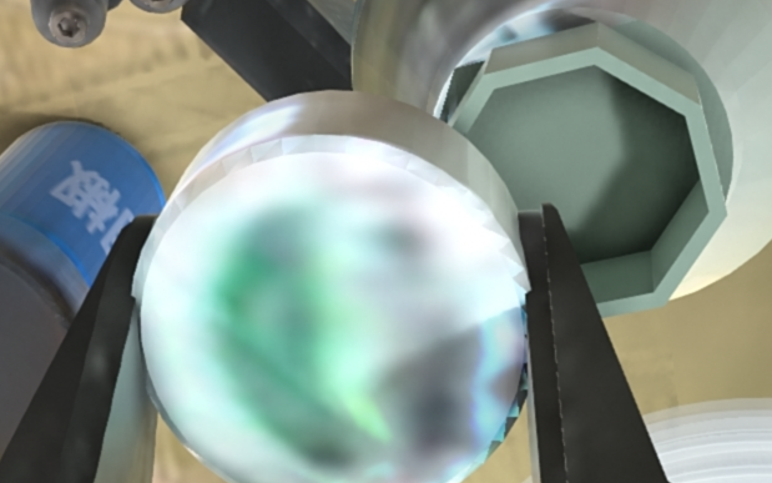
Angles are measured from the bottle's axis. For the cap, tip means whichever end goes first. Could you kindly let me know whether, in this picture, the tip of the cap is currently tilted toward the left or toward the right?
The tip is tilted toward the left.
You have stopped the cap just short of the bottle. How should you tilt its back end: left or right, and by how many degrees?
Left, 6°
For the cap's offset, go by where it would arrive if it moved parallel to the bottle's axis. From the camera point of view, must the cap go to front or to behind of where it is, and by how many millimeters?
To front, 8 mm
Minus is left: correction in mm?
17 mm
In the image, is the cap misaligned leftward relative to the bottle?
Yes
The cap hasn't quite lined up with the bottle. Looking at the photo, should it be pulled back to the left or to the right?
It should be pulled back to the right.
